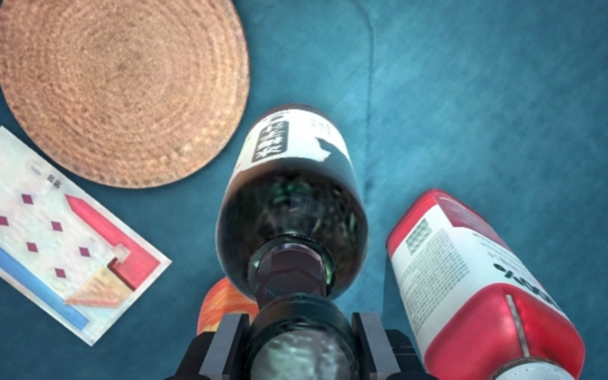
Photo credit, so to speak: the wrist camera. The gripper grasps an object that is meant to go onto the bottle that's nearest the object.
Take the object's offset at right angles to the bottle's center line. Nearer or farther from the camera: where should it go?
farther

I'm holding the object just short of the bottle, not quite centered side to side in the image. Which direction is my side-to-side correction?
Leftward.

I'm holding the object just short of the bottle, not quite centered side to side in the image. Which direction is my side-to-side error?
Rightward.

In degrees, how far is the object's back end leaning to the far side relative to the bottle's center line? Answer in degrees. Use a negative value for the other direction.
-9

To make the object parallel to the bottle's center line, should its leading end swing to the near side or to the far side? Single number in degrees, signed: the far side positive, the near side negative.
-9

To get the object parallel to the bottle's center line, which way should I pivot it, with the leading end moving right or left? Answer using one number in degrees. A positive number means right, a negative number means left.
0

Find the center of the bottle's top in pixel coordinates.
[291, 299]

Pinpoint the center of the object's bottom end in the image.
[300, 343]

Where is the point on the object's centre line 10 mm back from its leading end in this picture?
[300, 360]

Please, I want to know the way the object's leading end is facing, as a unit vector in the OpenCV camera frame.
[-0.01, -0.16, 0.99]

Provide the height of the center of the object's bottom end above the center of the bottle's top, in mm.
31.2

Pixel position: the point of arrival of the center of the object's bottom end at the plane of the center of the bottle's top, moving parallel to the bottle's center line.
[300, 287]

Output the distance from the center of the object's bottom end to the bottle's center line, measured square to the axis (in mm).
5.3
